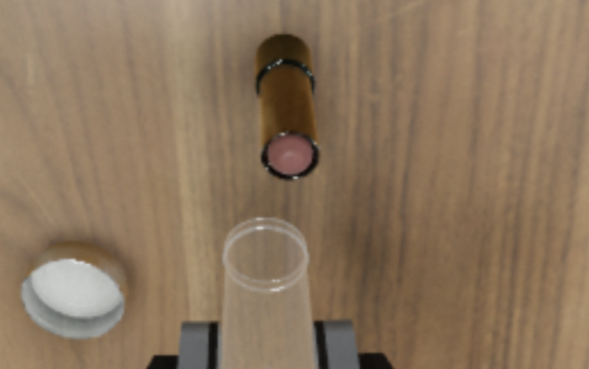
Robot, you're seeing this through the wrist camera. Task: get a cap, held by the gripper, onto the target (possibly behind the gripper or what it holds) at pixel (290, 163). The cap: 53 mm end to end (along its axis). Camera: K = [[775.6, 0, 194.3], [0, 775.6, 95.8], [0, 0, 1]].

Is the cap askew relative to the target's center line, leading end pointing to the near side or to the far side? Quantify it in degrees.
near side, 1°
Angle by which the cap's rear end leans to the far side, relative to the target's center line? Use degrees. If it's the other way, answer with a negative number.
1
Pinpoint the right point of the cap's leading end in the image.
x=307, y=249
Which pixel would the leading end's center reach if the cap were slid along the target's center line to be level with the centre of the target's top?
x=263, y=168
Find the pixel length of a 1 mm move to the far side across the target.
3.3
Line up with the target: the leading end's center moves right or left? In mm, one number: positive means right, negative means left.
7
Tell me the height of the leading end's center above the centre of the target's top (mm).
32 mm
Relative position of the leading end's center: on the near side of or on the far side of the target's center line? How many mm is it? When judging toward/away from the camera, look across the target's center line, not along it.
far side, 1 mm
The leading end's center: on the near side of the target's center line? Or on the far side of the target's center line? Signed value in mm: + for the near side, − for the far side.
-1
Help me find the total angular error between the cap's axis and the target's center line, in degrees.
1°
